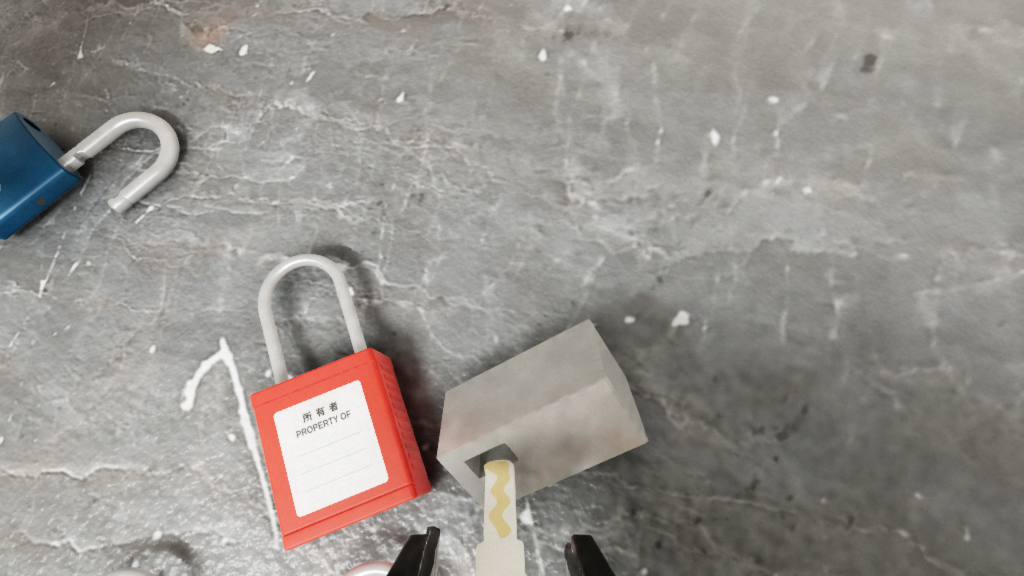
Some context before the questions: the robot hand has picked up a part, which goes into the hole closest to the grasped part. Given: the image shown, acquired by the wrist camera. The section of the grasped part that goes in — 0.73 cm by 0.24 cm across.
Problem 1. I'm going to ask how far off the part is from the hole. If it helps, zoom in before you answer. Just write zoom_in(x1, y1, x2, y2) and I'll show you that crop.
zoom_in(420, 386, 610, 576)
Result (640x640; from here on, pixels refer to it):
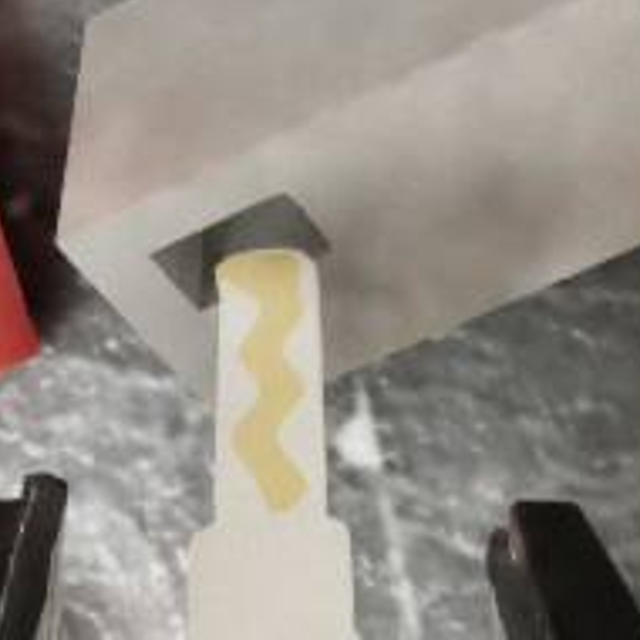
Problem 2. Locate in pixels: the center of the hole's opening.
(241, 252)
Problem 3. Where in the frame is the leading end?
(266, 259)
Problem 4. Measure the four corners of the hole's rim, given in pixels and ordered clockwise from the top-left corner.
(147, 254), (285, 189), (336, 249), (199, 312)
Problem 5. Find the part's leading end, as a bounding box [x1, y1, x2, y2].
[217, 243, 314, 274]
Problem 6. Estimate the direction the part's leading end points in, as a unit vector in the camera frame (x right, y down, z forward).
[-0.02, -0.44, 0.90]
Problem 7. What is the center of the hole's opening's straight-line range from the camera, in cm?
13.5 cm
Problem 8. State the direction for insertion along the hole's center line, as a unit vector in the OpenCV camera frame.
[-0.02, -0.47, 0.88]
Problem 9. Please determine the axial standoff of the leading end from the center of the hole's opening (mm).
1.3
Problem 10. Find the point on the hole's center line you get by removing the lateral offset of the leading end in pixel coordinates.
(241, 266)
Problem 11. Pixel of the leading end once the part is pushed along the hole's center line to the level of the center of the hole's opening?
(266, 245)
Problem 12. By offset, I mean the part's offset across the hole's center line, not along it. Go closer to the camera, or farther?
Farther.
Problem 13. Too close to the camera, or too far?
Too close.
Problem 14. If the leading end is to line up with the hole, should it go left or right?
Left
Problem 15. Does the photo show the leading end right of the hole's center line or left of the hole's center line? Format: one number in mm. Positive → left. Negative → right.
-1.8
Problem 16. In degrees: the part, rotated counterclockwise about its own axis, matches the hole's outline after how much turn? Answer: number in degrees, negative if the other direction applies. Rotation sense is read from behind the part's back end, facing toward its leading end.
27
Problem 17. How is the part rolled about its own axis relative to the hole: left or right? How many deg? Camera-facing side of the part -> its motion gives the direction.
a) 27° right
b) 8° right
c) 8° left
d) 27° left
a
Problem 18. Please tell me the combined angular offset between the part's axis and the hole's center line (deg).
2
